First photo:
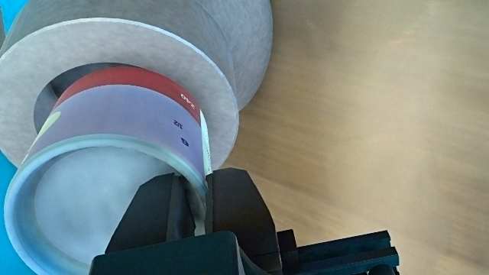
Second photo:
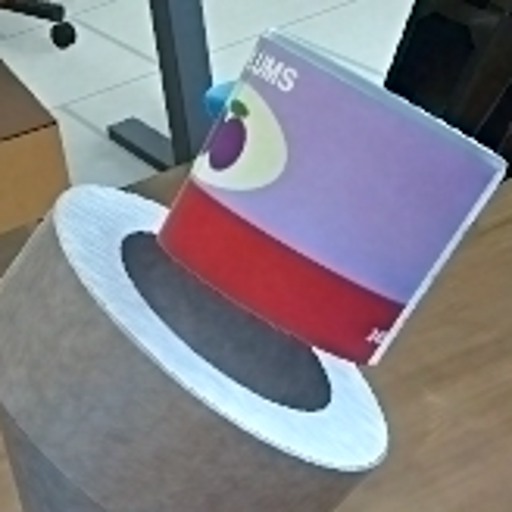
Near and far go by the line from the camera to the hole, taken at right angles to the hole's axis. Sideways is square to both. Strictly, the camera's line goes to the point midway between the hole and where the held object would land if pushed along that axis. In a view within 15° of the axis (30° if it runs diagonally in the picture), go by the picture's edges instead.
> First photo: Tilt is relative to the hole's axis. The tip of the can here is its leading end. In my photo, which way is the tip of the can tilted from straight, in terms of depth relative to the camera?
Away from the camera
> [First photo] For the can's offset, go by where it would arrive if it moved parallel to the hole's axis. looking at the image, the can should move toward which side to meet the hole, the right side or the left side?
the left side
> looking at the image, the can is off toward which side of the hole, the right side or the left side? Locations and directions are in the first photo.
the right side
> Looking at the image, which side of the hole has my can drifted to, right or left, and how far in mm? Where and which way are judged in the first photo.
Right, 6 mm
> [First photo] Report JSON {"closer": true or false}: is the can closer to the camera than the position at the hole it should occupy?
{"closer": true}
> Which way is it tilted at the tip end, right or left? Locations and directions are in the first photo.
right
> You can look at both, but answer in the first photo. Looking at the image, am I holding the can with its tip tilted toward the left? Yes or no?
No
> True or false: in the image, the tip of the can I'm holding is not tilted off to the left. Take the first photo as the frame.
True
